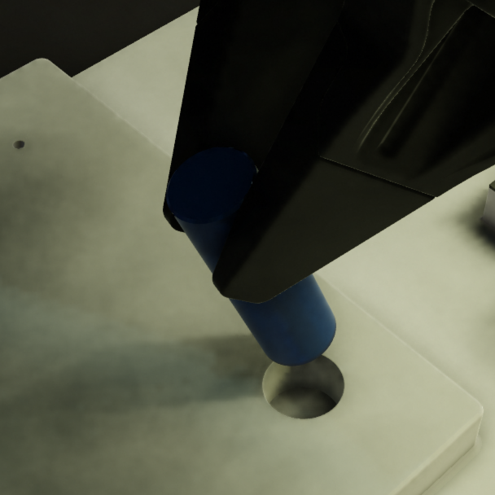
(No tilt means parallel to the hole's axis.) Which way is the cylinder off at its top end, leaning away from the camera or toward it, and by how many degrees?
Toward the camera, 5°

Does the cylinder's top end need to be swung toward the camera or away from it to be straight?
The top end needs to be swung away from the camera.

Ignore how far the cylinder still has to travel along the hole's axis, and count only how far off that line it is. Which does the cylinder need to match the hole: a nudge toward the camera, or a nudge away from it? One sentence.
It needs a nudge toward the camera.

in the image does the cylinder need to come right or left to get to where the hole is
right

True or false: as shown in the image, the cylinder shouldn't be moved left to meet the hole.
True

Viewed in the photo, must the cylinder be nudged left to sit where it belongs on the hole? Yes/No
No

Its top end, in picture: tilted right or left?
left

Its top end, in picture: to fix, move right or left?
right

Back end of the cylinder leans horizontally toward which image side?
Left
